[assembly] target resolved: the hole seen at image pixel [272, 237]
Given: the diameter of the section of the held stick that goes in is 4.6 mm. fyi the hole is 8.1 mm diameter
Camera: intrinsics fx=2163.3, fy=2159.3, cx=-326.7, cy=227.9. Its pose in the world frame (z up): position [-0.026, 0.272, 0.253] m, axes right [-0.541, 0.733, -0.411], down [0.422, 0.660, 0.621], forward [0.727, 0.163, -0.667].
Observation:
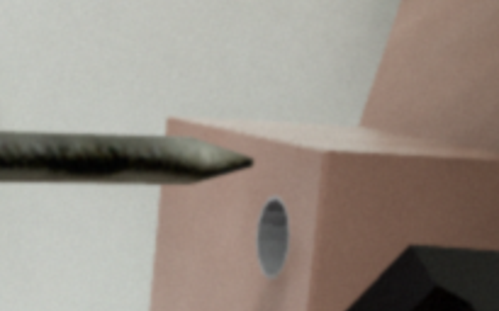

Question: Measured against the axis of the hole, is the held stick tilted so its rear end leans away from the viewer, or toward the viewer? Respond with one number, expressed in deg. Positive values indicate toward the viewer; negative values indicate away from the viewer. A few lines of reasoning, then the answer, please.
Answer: If it were straight, the held stick would be seen about 68° from end-on
It's seen about 42° from end-on
Its rear end leans 68 - 42 = 26° toward the viewer, so its leading end points away from the viewer
Answer: 26
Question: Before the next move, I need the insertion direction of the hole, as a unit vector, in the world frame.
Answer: [-0.43, 0.78, -0.46]
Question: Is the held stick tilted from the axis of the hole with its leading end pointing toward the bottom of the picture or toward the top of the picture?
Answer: Up
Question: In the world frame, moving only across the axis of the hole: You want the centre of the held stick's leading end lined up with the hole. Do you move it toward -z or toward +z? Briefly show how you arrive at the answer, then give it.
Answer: Move toward the bottom of the picture ≈ 7.4 mm, along [0.47, 0.62, 0.62]
Move away from the viewer ≈ 15.9 mm, along [0.77, 0.05, -0.63]
z: 7.4 × 0.62 + 15.9 × -0.63 = -5.4 mm
Answer: -z
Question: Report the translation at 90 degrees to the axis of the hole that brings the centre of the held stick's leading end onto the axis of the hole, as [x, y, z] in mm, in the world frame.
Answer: [15.8, 5.4, -5.4]
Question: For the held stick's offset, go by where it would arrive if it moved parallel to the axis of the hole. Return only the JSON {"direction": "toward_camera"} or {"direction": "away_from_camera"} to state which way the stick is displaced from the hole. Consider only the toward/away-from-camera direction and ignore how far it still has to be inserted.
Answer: {"direction": "toward_camera"}
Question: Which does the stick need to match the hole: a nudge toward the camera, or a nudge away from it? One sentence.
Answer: It needs a nudge away from the camera.
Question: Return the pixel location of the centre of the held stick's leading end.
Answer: [249, 162]
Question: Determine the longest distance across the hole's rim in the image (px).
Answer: 76 px
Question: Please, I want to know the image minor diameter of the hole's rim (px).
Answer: 30 px
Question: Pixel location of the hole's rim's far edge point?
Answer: [257, 235]
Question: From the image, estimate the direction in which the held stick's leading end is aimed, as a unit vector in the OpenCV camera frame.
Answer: [0.84, 0.00, 0.55]
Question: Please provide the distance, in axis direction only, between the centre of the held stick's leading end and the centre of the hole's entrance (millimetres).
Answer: 9.3 mm
